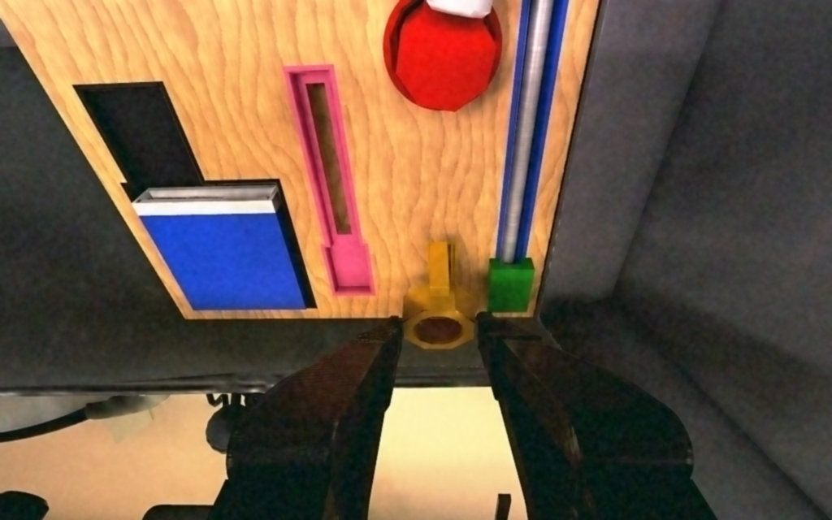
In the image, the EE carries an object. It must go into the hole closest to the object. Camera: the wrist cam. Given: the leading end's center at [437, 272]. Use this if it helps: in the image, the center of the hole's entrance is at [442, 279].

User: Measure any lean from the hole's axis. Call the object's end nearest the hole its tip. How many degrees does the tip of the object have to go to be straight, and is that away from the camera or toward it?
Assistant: 8°, away from the camera

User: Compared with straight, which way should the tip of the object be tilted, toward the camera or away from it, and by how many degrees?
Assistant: Away from the camera, 8°

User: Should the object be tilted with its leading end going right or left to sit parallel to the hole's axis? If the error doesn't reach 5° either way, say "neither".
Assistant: neither

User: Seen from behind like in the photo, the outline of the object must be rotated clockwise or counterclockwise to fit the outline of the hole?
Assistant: counterclockwise

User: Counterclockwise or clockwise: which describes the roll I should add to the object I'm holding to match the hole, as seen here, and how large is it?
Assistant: Counterclockwise, 2°.

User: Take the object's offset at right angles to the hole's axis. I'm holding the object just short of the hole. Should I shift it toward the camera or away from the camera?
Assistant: I should shift it away from the camera.

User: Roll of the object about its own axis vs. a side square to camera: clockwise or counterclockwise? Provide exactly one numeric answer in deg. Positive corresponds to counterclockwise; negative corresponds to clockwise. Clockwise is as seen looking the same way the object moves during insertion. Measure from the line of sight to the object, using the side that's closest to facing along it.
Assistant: -2

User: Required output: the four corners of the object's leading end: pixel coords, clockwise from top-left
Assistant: [428, 241], [447, 241], [444, 298], [428, 298]

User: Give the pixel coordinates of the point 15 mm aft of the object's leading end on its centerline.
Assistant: [437, 302]

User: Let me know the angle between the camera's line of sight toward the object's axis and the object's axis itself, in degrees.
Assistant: 50

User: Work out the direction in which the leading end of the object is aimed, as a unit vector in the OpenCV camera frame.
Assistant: [0.02, -0.74, 0.67]

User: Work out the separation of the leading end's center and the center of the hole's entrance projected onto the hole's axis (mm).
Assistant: 11

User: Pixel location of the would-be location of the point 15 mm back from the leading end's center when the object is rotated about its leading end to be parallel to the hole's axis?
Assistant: [437, 298]

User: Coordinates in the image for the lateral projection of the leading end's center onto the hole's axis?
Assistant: [443, 296]

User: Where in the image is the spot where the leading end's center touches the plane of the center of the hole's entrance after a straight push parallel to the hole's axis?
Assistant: [436, 255]
